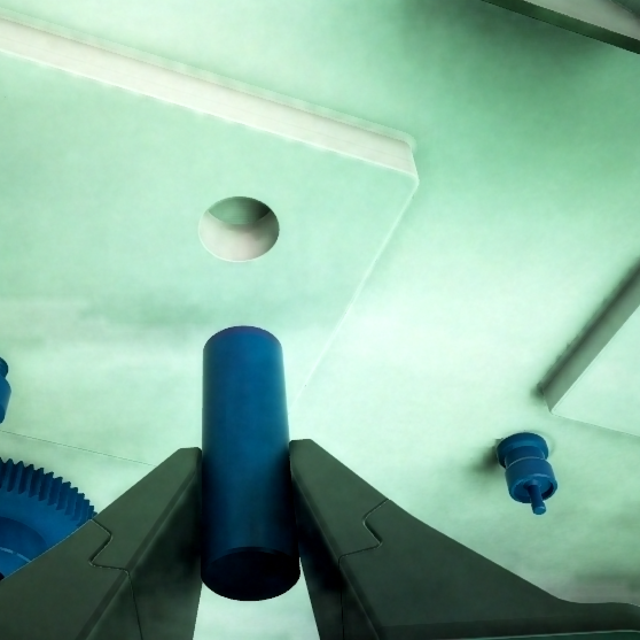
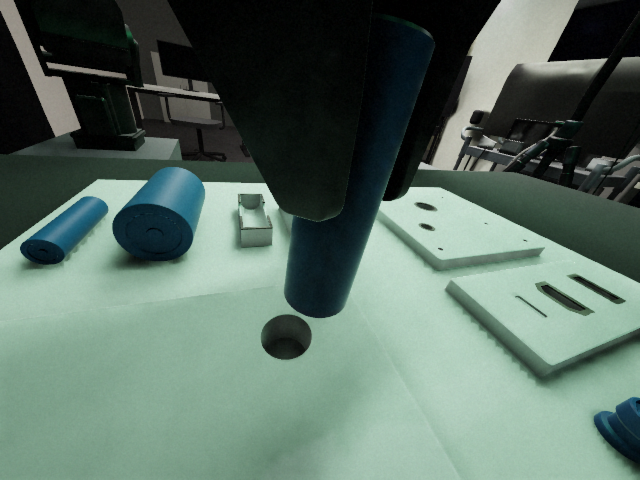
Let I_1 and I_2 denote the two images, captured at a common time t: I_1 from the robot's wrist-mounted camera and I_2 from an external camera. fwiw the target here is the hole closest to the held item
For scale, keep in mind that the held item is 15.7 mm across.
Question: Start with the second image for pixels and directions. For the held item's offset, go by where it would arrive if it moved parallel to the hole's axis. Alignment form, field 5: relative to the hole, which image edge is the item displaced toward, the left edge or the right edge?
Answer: Right edge
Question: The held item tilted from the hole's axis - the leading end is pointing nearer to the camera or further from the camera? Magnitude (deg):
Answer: 1° further
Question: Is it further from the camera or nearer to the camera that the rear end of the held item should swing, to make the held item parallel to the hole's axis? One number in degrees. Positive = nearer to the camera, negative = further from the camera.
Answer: -1
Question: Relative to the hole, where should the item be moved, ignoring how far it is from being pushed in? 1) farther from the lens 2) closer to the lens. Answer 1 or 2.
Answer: 1
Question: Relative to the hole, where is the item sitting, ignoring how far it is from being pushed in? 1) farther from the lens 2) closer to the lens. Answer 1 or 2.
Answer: 2
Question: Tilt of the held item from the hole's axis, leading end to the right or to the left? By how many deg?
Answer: 2° left
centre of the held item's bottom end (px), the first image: (242, 352)
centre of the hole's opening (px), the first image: (238, 230)
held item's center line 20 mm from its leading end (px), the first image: (245, 432)
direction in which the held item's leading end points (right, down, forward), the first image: [0.01, -0.68, 0.73]
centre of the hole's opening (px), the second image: (286, 334)
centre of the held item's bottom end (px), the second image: (315, 292)
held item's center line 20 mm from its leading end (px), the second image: (331, 222)
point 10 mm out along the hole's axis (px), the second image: (288, 314)
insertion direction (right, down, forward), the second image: [-0.14, 0.84, 0.52]
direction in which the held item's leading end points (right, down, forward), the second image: [-0.17, 0.83, 0.53]
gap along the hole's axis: 27 mm
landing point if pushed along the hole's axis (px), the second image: (304, 356)
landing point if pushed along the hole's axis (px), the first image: (242, 265)
